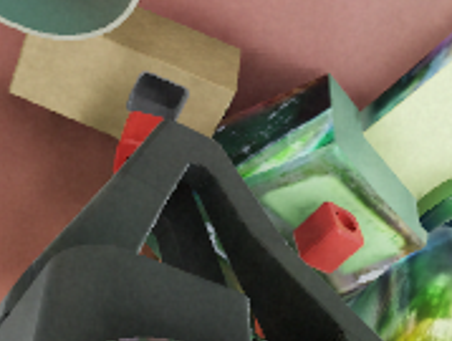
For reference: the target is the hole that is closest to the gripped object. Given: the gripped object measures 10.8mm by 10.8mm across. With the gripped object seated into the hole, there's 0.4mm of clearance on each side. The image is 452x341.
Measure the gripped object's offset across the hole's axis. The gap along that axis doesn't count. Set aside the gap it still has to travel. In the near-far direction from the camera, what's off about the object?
It's too far from the camera.
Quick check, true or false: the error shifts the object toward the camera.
False
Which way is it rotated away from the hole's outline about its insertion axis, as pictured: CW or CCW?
CCW
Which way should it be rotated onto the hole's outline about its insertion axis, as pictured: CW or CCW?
CW
